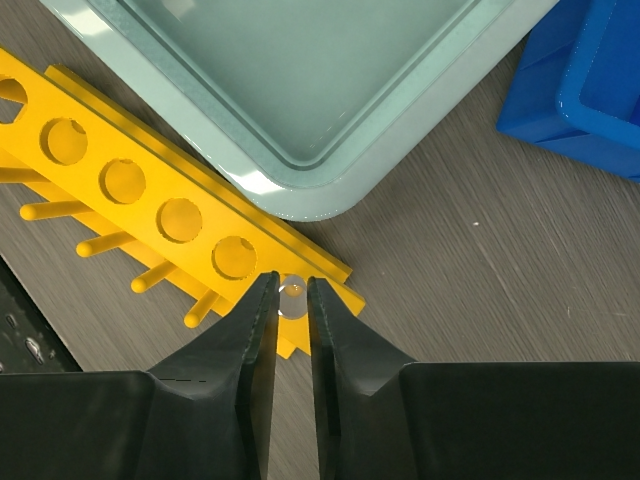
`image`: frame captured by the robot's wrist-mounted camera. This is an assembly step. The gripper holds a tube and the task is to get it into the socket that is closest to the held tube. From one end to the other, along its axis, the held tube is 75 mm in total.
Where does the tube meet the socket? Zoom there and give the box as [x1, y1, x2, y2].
[260, 230, 370, 340]
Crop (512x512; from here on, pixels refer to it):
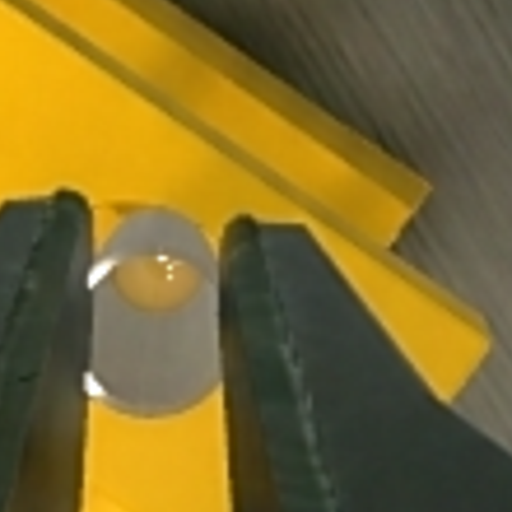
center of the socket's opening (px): (129, 303)
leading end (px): (158, 261)
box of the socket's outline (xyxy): [27, 203, 231, 402]
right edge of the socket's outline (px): (232, 302)
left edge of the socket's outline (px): (26, 304)
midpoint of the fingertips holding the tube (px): (149, 184)
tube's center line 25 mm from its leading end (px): (156, 278)
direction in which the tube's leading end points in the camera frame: [-0.05, 0.04, 1.00]
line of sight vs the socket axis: 14°

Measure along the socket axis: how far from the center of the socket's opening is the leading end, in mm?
Unclear when looking along the axis: about 0 to 8 mm. A look from the side would settle it.
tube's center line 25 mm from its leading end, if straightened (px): (153, 323)
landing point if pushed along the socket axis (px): (158, 254)

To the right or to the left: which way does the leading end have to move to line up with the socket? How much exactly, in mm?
left, 3.1 mm

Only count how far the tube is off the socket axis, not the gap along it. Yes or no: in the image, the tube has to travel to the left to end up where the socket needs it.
Yes

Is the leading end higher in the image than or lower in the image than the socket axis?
higher

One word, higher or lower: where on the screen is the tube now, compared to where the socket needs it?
higher

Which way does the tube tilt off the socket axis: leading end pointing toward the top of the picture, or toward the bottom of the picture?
down

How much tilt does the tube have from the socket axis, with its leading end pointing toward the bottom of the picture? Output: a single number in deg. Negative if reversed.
10
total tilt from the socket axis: 10°
